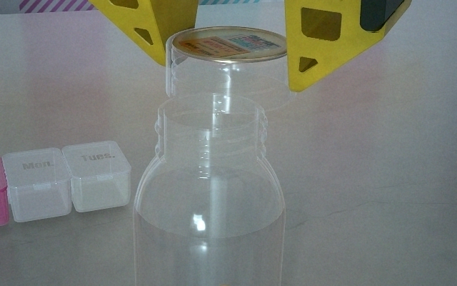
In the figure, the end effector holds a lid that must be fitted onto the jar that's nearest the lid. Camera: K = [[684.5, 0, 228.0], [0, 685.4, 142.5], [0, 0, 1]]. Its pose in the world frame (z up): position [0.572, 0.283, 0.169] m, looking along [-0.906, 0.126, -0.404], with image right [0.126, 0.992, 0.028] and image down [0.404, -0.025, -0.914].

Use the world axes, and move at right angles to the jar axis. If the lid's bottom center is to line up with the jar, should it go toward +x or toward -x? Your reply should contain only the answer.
-x
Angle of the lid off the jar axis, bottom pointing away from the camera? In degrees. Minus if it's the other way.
0
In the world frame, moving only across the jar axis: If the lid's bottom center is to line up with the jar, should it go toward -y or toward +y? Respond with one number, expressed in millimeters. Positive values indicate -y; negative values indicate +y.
5.1
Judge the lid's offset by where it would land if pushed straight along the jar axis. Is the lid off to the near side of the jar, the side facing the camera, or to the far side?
near
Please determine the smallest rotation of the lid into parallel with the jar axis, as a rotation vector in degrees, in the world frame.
[0, 0, 0]
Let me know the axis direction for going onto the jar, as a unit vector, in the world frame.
[0.00, 0.00, -1.00]
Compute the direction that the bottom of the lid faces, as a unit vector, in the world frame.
[-0.01, 0.00, -1.00]
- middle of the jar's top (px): (211, 110)
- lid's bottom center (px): (230, 90)
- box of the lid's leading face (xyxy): [166, 70, 295, 114]
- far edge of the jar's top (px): (212, 91)
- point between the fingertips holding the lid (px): (236, 75)
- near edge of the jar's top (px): (210, 130)
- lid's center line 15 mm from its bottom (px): (232, 41)
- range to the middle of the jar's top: 21.3 cm
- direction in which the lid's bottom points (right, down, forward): [-0.03, 0.91, 0.41]
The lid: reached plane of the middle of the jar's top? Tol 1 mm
no
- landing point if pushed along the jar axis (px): (230, 116)
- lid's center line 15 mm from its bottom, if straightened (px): (232, 41)
